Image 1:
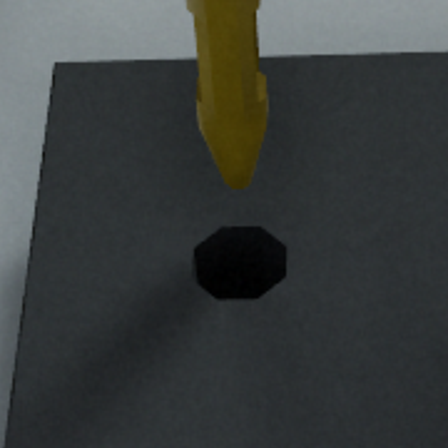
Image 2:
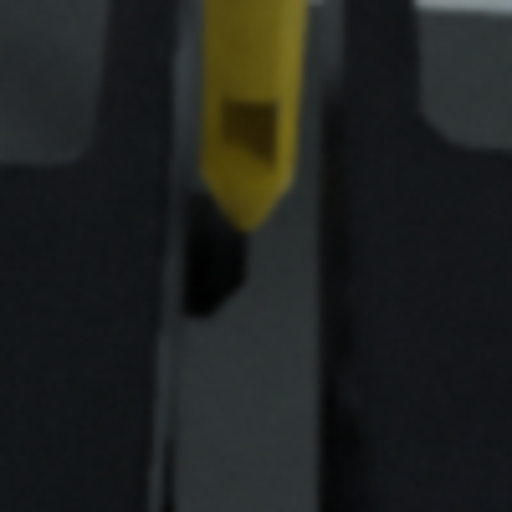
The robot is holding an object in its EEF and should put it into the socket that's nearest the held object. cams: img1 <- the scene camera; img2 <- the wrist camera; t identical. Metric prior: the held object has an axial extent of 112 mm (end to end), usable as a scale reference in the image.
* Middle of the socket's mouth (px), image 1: (239, 262)
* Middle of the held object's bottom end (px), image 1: (238, 181)
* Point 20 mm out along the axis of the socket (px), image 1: (226, 133)
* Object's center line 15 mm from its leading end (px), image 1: (230, 80)
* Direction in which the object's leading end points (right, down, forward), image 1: [0.10, 0.50, 0.86]
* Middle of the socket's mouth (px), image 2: (185, 252)
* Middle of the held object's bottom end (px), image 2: (245, 215)
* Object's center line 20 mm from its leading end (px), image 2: (251, 96)
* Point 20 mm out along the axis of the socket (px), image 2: (190, 137)
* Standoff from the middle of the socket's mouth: 0.0079 m
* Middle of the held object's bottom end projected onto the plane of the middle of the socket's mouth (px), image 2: (241, 258)
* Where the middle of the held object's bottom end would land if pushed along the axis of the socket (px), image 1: (243, 229)

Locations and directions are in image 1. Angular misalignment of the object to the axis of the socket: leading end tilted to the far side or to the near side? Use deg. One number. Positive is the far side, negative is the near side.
+1.1

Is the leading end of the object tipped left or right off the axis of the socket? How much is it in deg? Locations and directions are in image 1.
0.4° left

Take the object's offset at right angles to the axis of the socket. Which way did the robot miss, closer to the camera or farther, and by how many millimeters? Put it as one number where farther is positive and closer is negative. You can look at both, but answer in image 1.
+4.6 mm

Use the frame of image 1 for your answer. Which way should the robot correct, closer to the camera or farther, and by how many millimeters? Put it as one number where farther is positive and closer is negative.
-4.6 mm

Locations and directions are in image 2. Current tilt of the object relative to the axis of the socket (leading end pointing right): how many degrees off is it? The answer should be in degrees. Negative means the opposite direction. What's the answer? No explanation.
+1.0

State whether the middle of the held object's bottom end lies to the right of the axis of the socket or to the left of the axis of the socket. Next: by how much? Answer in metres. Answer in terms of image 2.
0.0047 m right

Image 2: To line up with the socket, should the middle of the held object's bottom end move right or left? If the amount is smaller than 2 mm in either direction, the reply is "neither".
Left
